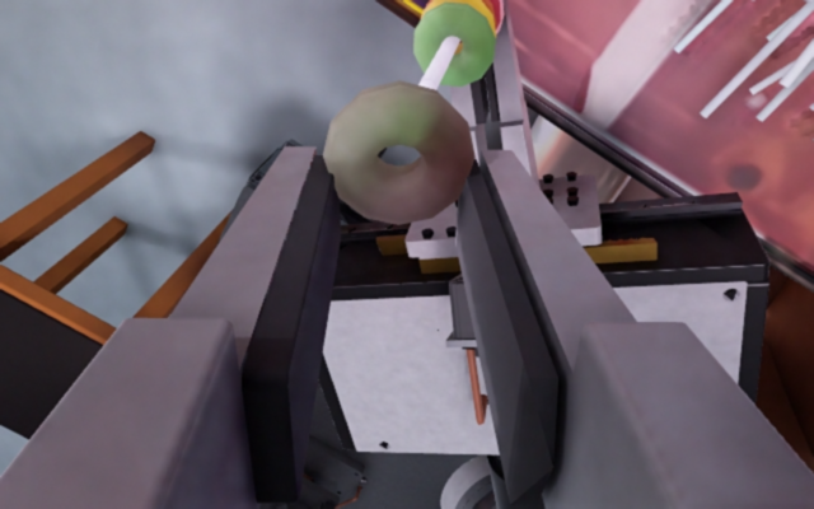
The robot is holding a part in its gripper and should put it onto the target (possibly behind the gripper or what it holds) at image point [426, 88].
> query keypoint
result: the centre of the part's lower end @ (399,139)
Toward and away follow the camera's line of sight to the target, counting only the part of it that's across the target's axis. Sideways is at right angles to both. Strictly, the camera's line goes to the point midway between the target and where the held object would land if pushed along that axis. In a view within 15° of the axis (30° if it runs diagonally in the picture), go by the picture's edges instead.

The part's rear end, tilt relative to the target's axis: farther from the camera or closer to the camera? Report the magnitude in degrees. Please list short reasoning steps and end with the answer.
Leading end at (399,139)
10 mm back along its center line: (399,185)
If it were straight, that would be at (379,173)
The difference has a component of 2.1 px farther from the camera
At about 7.69 px/mm, that's 2.1 / 7.69 = 0.3 mm
Its rear end leans asin(0.3 / 10) = 2° that way, so its leading end points closer to the camera
=> 2 deg farther
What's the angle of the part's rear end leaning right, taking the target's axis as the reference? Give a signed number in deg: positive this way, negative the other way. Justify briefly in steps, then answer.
Leading end at (399,139)
10 mm back along its center line: (399,185)
If it were straight, that would be at (379,173)
The difference has a component of 23.5 px right
At about 8.82 px/mm, that's 23.5 / 8.82 = 2.7 mm
Its rear end leans asin(2.7 / 10) = 16° that way, so its leading end points left
=> 16
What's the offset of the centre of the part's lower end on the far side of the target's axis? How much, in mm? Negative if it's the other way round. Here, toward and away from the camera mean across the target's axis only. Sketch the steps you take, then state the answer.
Leading end at (399,139), target at (426,88)
Gap along the axis ≈ 34.0 mm
Pushed straight on, it lands at (442,63)
Its miss has a component of 29.4 px closer to the camera
Scale that way ≈ 5.61 px/mm
Offset = 29.4 / 5.61 = 5.2 mm
=> -5.2
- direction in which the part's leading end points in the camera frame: [-0.02, -0.67, 0.75]
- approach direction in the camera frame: [0.21, -0.53, 0.82]
